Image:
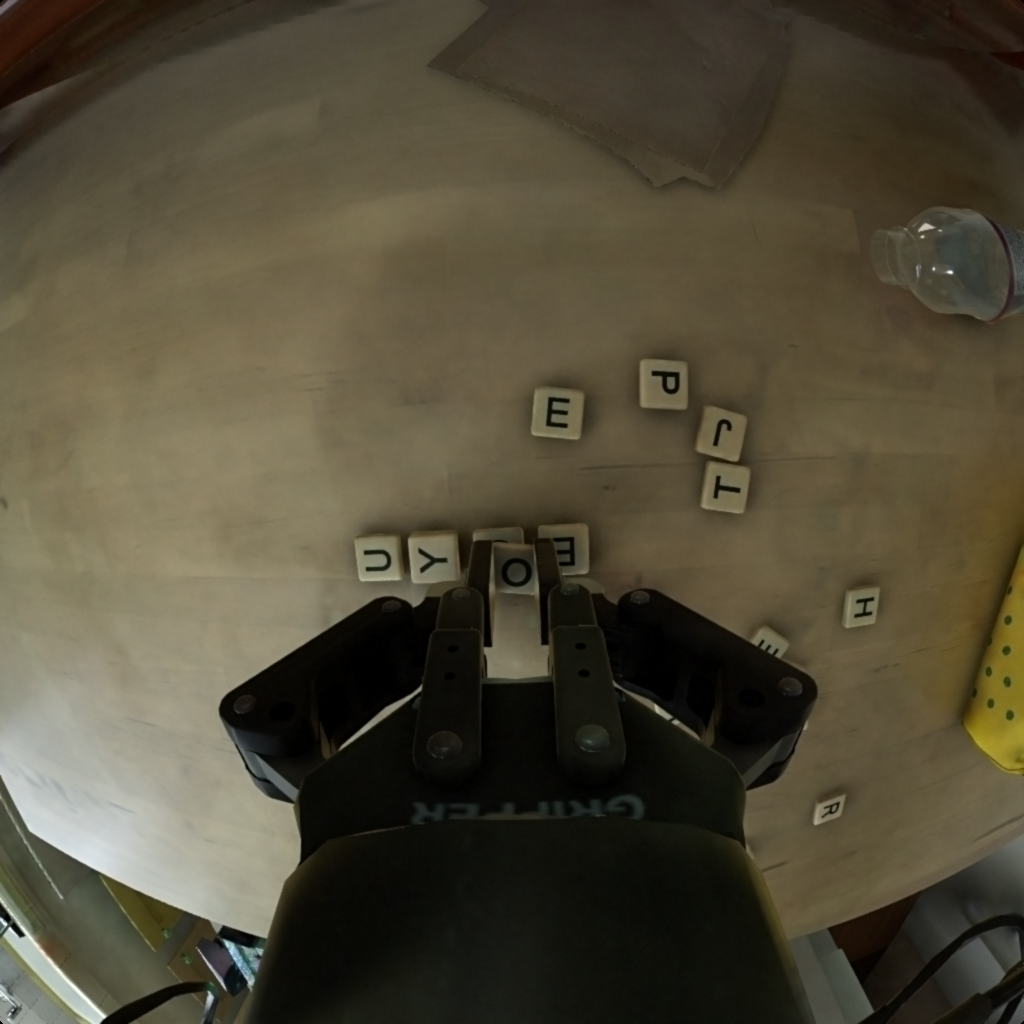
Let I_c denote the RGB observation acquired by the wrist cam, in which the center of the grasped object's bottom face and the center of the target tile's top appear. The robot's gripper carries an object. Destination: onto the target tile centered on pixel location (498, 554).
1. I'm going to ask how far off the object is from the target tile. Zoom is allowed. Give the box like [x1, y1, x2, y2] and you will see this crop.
[440, 490, 580, 630]
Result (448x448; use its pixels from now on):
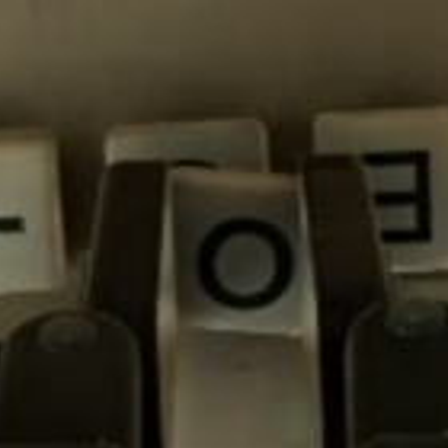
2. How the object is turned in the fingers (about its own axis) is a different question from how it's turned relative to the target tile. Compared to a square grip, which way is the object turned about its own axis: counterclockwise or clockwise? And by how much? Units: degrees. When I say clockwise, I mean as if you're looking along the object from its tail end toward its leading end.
clockwise, 6 degrees
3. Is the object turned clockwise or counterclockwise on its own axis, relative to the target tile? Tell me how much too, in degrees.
clockwise, 8 degrees
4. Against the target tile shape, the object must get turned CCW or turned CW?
CCW
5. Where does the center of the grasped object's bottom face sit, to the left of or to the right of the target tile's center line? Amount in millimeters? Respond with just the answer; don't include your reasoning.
right, 6.9 mm
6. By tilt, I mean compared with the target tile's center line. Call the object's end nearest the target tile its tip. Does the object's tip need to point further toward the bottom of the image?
Yes
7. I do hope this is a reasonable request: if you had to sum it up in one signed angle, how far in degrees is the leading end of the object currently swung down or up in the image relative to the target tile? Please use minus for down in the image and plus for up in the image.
+14°
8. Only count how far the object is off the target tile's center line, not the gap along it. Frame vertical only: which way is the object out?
Toward the bottom
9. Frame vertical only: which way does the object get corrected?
Toward the top
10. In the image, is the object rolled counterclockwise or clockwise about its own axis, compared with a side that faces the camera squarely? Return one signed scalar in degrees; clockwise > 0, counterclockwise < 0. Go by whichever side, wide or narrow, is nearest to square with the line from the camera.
1
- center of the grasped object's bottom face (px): [244, 244]
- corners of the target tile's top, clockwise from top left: [101, 131], [263, 123], [273, 280], [114, 288]
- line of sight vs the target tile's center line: 14 degrees
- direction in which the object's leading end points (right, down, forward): [0.03, -0.37, 0.93]
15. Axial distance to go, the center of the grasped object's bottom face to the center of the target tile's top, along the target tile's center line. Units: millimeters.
Can't tell exactly from nearly end-on: roughly 0 to 12 mm. A look from the side would settle it.
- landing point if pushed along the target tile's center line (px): [245, 233]
